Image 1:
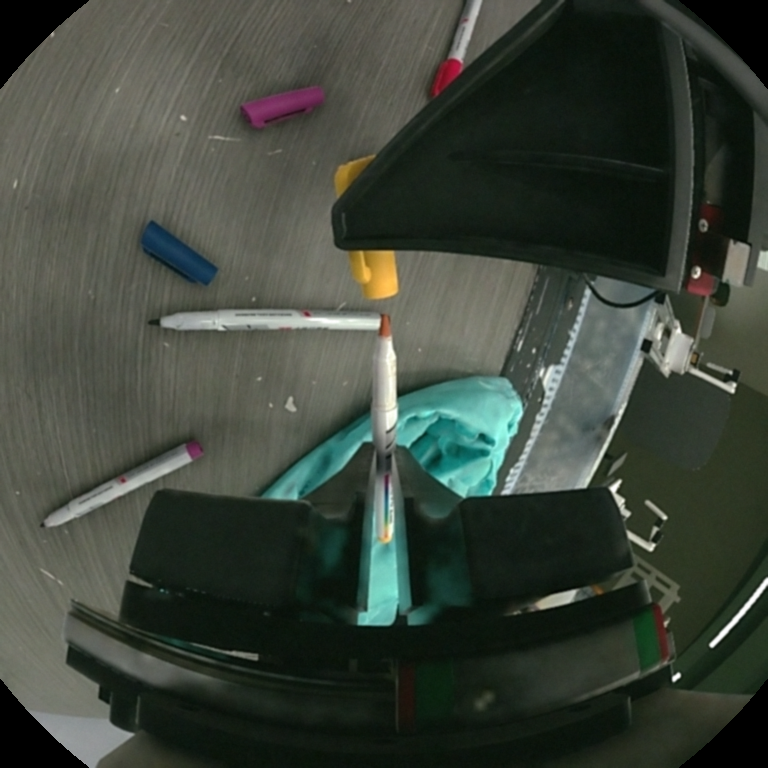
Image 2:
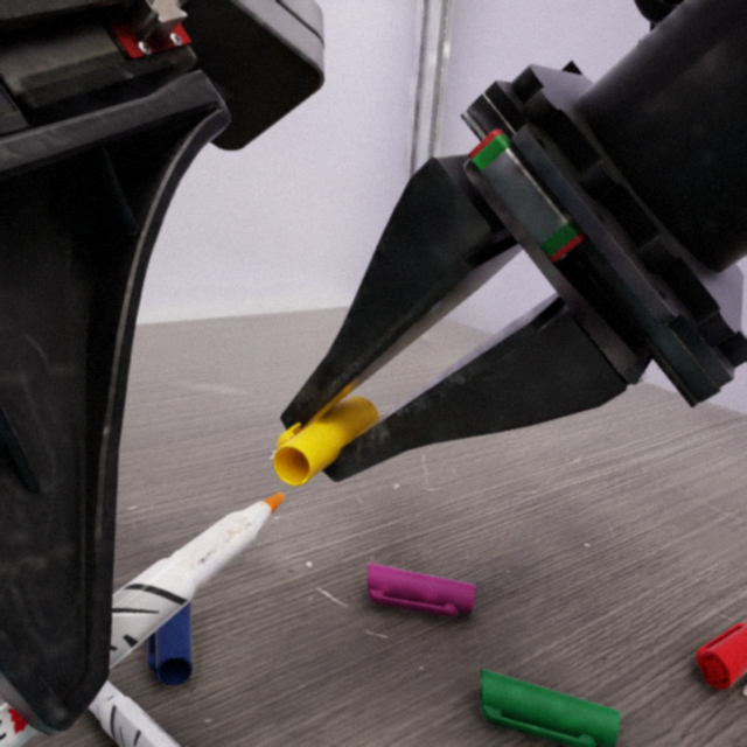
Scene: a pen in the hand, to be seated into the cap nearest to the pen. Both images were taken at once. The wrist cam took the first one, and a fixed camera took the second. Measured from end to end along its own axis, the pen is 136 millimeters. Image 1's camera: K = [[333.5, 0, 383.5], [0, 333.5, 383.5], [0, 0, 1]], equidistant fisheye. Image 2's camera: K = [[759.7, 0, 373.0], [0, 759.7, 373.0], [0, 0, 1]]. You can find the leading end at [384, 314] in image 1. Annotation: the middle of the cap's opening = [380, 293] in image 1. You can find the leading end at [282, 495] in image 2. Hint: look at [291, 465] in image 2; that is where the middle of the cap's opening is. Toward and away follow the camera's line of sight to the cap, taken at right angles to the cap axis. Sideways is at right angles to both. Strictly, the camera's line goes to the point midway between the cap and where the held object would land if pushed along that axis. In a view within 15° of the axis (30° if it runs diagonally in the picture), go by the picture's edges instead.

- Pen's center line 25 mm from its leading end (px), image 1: [384, 378]
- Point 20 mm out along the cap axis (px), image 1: [389, 351]
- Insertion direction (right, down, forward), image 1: [-0.14, -0.83, -0.53]
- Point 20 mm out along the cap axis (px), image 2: [248, 498]
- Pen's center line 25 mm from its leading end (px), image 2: [212, 550]
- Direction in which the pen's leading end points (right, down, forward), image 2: [0.48, -0.33, 0.81]
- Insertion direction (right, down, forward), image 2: [0.38, -0.25, 0.89]
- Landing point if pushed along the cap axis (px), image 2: [299, 481]
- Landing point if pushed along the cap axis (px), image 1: [380, 289]
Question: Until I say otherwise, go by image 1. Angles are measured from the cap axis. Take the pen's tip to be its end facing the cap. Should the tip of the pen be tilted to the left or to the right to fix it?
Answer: The tip should be tilted to the left.
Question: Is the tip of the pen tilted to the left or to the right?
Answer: The tip is tilted to the right.
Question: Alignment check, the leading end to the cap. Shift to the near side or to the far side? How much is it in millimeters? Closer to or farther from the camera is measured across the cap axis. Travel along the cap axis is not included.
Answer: 4 mm to the near side
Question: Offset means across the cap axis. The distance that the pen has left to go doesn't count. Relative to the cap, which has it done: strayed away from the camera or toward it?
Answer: away
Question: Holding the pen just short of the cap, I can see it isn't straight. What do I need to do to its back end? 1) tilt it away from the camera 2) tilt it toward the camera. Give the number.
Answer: 2
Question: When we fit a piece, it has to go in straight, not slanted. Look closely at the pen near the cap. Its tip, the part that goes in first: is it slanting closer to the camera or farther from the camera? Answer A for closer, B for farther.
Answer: A
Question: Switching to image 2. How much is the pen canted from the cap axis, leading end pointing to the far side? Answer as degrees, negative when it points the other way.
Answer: -8
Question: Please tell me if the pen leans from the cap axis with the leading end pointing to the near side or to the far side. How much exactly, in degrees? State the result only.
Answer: 8° to the near side
